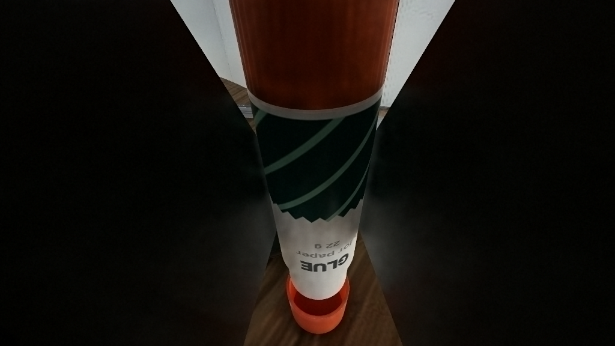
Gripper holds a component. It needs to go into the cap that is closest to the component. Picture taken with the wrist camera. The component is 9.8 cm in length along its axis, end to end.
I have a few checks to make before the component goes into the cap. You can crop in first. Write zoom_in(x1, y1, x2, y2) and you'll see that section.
zoom_in(110, 26, 430, 346)
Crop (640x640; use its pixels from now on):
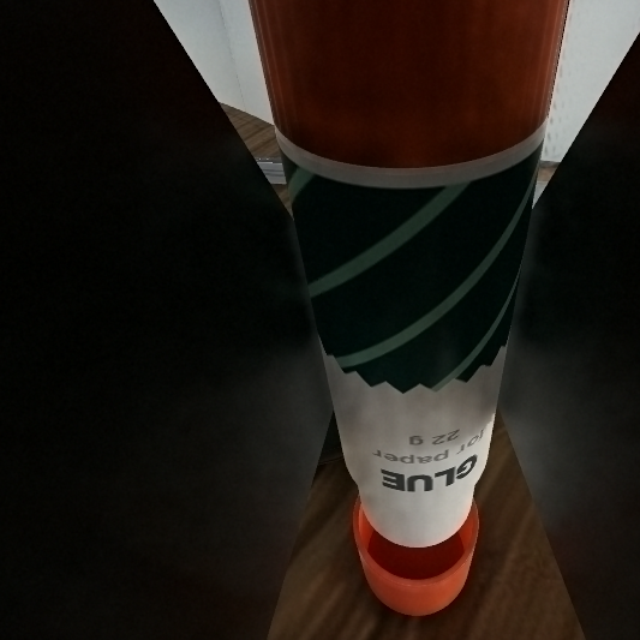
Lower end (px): [416, 488]
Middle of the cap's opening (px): [415, 516]
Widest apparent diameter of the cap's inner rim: 118 px
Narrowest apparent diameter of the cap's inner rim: 113 px
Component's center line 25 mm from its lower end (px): [414, 422]
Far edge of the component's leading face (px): [415, 438]
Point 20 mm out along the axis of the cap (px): [414, 473]
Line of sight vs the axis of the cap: 21°
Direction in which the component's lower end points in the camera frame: [0.04, 0.73, 0.68]
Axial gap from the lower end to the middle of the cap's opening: 5 mm
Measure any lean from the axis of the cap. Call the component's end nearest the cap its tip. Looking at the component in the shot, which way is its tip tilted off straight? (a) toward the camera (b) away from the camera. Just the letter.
a
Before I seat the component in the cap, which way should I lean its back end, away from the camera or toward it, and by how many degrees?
Toward the camera, by 2 degrees.
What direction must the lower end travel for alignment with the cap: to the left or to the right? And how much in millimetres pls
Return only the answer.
0 mm
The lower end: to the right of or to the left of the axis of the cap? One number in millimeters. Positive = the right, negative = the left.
0
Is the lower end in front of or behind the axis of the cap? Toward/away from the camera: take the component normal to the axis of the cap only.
Behind
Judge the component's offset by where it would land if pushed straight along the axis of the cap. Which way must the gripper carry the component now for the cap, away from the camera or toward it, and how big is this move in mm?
Toward the camera, 4 mm.
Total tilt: 2°
